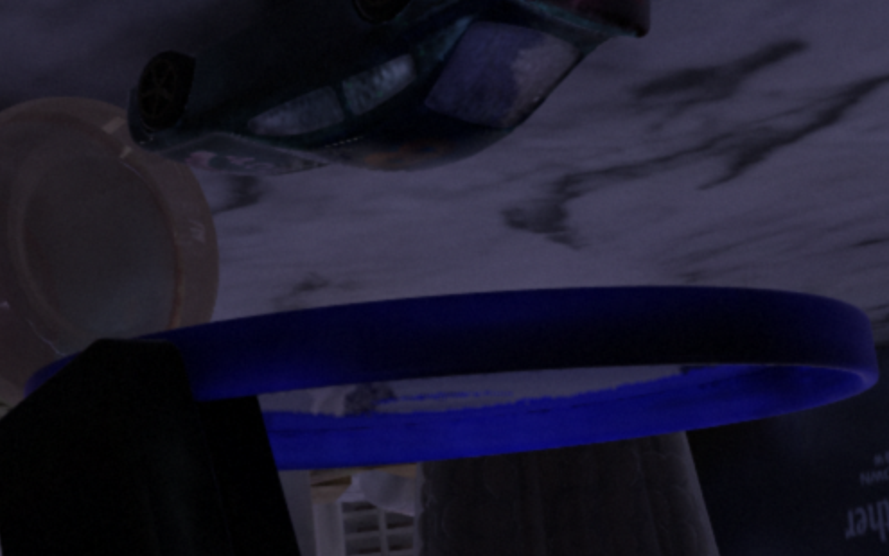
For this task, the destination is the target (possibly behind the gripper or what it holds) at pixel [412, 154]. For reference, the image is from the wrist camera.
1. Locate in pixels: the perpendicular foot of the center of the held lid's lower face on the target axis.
(431, 363)

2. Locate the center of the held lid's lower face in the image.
(437, 360)

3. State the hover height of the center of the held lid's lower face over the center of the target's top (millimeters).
24 mm

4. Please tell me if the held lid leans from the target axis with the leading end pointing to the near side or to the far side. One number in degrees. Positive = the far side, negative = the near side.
-2

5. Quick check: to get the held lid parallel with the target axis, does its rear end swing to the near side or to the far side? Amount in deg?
near side, 2 deg

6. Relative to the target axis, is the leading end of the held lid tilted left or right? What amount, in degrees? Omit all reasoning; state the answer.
0 deg

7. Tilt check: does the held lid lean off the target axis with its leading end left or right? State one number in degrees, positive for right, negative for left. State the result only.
0

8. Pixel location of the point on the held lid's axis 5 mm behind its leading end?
(442, 407)

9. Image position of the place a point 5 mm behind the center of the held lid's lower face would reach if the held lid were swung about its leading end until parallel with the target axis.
(442, 407)

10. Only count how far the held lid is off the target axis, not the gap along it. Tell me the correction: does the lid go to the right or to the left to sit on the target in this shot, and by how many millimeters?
To the left, 1 millimeter

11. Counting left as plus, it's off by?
-1 mm

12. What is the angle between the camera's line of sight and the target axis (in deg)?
72 deg

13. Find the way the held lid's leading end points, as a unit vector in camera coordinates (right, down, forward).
[-0.07, -0.96, 0.29]

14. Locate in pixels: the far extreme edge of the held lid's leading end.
(441, 405)

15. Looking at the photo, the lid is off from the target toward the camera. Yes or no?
Yes

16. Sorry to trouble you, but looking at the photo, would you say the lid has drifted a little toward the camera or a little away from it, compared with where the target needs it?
toward

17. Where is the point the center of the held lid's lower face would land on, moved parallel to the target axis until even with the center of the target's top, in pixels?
(418, 150)
